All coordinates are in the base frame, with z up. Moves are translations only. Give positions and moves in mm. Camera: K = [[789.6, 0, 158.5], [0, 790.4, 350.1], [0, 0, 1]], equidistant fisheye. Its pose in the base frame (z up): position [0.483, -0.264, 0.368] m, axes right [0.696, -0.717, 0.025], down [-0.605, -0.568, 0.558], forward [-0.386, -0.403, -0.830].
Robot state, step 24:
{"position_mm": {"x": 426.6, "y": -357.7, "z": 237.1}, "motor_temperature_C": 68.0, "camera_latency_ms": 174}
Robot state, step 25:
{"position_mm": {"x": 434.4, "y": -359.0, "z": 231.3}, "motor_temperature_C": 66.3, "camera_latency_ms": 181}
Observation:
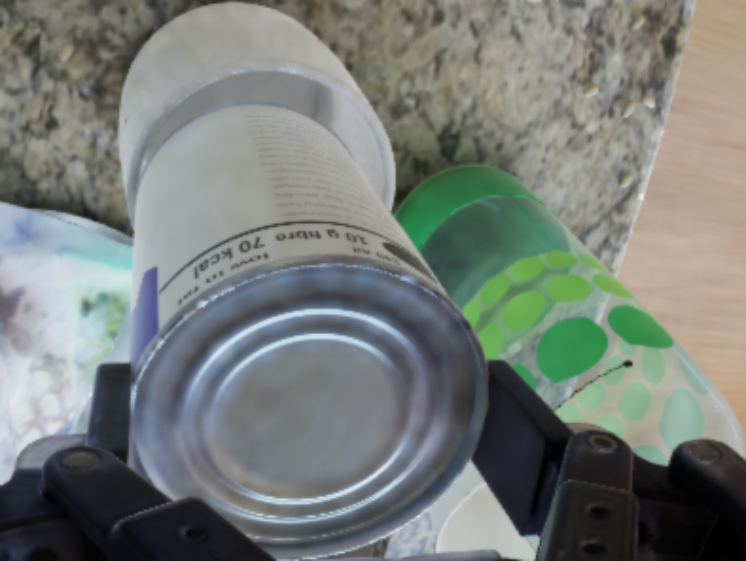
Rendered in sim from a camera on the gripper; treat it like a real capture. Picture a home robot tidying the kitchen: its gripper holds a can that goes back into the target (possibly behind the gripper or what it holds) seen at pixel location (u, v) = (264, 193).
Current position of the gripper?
{"x": 434.4, "y": -359.0, "z": 231.3}
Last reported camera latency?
181 ms
